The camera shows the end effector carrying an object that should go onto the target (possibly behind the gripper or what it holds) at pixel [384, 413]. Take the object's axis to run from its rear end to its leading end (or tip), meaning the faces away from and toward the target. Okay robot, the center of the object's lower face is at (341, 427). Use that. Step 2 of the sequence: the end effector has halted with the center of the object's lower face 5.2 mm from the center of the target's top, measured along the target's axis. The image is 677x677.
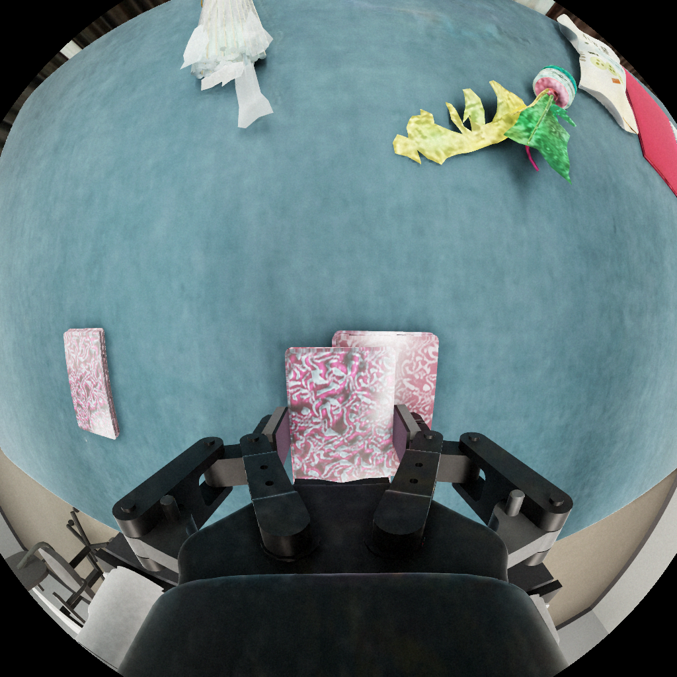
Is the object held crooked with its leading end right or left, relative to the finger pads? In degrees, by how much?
Unclear from this view: probably between 9° left and 35° right. A closer look or another angle would help.
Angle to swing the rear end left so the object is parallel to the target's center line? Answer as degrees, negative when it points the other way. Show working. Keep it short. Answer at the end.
Leading end at (341, 427)
10 mm back along its center line: (341, 434)
If it were straight, that would be at (340, 434)
The difference has a component of 0.2 px right
At about 1.89 px/mm, that's 0.2 / 1.89 = 0.1 mm
Its rear end leans asin(0.1 / 10) = 1° that way, so its leading end points left
Final answer: +1
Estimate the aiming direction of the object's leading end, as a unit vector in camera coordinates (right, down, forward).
[0.01, -0.09, 1.00]
